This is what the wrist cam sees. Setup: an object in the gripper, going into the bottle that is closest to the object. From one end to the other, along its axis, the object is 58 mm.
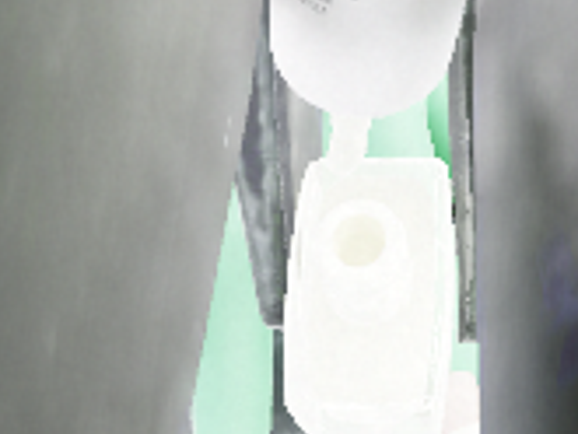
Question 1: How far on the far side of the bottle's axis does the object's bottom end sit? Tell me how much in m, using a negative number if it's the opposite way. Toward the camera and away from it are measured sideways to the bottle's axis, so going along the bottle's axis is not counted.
-0.0004
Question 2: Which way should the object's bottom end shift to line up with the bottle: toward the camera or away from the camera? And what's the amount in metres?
0.0004 m away
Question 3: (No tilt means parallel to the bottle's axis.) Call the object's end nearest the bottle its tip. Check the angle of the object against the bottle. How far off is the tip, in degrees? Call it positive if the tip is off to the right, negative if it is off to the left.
-7°
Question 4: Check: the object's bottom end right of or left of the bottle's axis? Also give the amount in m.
0.0000 m
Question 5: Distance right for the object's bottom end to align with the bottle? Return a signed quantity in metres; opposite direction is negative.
0.0000
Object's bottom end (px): (344, 167)
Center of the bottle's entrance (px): (358, 239)
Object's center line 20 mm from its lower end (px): (356, 76)
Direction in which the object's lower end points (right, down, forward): [-0.02, 0.40, 0.92]
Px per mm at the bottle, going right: 8.3
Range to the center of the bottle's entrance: 15.1 cm
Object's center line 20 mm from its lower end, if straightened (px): (326, 74)
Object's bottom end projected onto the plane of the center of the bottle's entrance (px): (359, 242)
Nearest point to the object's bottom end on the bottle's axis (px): (344, 164)
